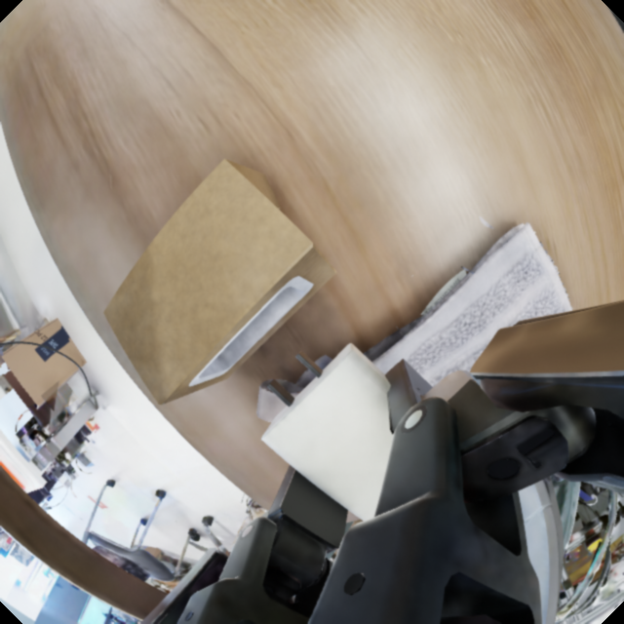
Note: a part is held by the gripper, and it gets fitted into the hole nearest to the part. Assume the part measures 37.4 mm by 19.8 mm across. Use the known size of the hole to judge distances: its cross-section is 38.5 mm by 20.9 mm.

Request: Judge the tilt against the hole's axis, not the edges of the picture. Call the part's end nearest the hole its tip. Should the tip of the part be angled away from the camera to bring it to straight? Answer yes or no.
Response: yes
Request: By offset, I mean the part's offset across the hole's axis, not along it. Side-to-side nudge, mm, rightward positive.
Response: -0.7 mm
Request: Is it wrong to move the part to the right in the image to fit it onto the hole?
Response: Yes
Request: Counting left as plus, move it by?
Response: 0.7 mm
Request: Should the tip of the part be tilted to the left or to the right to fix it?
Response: The tip should be tilted to the right.
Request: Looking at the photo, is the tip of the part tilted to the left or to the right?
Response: To the left.
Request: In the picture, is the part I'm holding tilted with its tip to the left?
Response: Yes
